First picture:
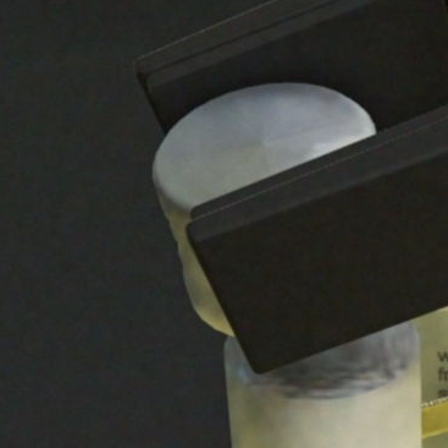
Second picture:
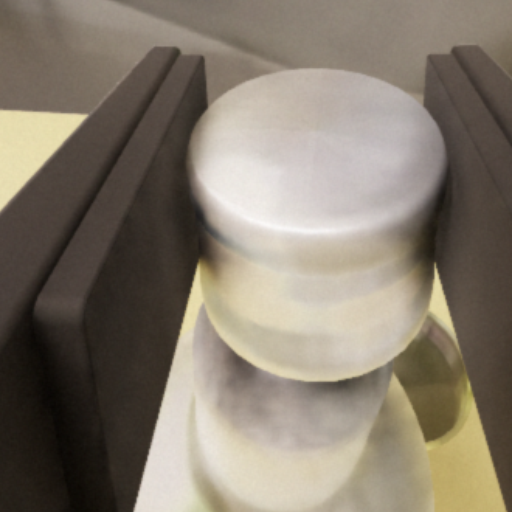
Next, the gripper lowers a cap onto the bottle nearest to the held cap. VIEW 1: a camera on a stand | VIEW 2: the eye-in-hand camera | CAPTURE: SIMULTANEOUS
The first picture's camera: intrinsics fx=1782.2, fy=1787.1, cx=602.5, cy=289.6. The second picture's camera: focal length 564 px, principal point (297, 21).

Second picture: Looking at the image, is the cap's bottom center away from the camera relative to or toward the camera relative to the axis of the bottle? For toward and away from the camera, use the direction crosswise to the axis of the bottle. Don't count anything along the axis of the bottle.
away
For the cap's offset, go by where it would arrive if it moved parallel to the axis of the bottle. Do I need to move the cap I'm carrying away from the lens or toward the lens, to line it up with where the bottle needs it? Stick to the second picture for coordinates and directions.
I need to move it toward the lens.
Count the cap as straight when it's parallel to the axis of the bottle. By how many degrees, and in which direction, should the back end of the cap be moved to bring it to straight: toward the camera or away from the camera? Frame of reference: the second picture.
9°, toward the camera
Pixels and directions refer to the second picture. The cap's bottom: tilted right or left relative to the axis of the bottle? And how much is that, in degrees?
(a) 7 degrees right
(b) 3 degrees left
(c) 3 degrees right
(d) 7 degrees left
a
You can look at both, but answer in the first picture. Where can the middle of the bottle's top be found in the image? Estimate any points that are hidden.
(322, 345)
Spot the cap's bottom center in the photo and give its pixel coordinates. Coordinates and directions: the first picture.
(296, 275)
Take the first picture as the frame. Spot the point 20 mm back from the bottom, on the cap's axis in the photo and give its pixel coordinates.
(266, 157)
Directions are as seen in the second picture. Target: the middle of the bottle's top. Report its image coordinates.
(294, 335)
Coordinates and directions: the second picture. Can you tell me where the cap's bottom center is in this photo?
(315, 272)
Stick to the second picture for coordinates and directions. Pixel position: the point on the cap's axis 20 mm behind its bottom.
(316, 147)
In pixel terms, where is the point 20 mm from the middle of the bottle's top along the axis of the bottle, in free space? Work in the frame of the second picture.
(308, 251)
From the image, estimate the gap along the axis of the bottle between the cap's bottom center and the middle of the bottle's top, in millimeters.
11.0 mm
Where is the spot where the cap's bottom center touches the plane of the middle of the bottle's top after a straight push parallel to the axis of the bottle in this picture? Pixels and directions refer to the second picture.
(307, 315)
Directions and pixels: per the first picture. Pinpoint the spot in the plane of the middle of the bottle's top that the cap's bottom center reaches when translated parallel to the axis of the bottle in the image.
(300, 342)
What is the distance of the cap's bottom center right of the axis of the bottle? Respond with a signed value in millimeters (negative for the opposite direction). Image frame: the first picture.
-3.1
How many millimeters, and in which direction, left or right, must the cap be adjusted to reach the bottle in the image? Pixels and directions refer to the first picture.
3.1 mm, right
